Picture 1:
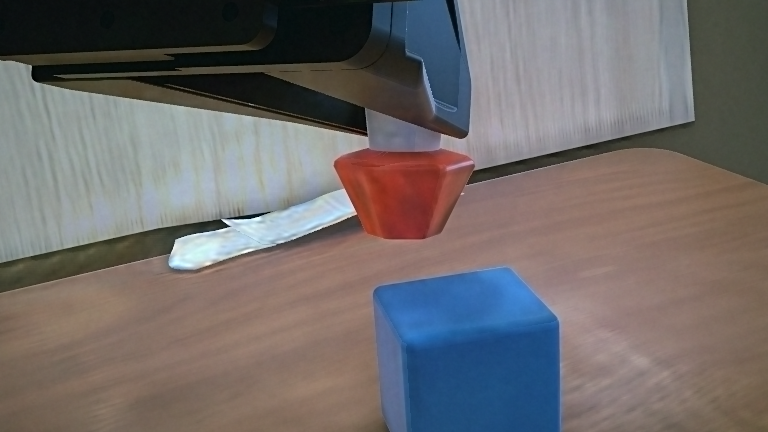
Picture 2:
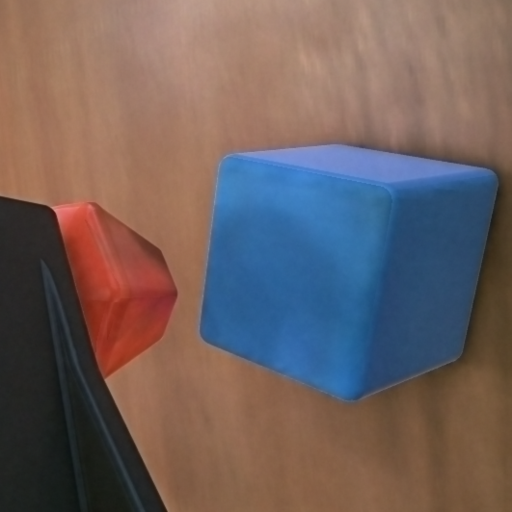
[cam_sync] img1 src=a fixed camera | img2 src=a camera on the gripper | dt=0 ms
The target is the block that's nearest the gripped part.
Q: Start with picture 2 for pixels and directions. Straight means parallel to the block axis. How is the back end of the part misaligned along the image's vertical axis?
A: Tilted up

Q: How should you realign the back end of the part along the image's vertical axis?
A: Tilt it down

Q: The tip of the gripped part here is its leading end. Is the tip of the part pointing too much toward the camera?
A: Yes

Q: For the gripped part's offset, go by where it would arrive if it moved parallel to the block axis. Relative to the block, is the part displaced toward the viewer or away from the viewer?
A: Away from the viewer

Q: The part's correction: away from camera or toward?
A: Toward the camera.
